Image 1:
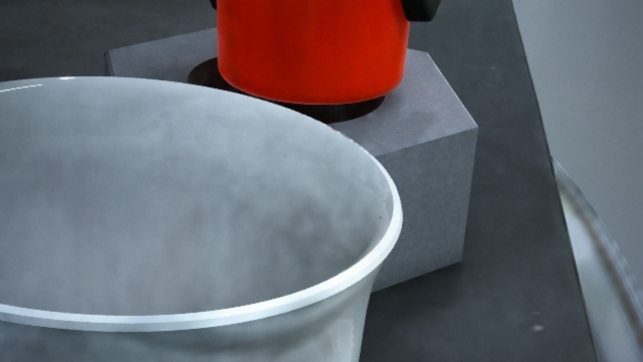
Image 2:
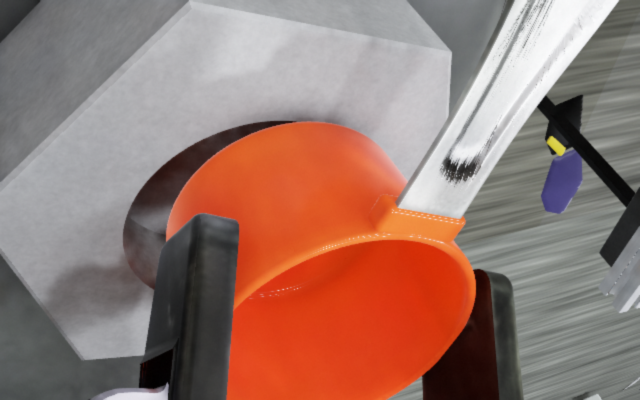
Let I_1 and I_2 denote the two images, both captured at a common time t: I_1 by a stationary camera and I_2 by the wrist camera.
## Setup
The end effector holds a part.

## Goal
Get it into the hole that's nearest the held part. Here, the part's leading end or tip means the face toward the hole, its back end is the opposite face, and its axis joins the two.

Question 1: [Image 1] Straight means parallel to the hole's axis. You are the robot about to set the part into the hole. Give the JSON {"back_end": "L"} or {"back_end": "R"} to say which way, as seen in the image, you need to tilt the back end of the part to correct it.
{"back_end": "R"}

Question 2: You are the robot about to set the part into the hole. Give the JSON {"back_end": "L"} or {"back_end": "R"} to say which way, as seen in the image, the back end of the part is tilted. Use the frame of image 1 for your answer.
{"back_end": "L"}

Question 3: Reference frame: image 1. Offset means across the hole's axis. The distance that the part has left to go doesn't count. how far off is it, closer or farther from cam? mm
farther, 2.2 mm

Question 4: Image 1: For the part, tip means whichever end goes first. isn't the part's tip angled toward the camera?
yes

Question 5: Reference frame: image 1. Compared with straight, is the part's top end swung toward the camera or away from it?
The top end is swung away from the camera.

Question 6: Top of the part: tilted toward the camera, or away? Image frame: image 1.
Away

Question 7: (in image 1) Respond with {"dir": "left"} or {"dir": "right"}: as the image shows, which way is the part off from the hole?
{"dir": "right"}
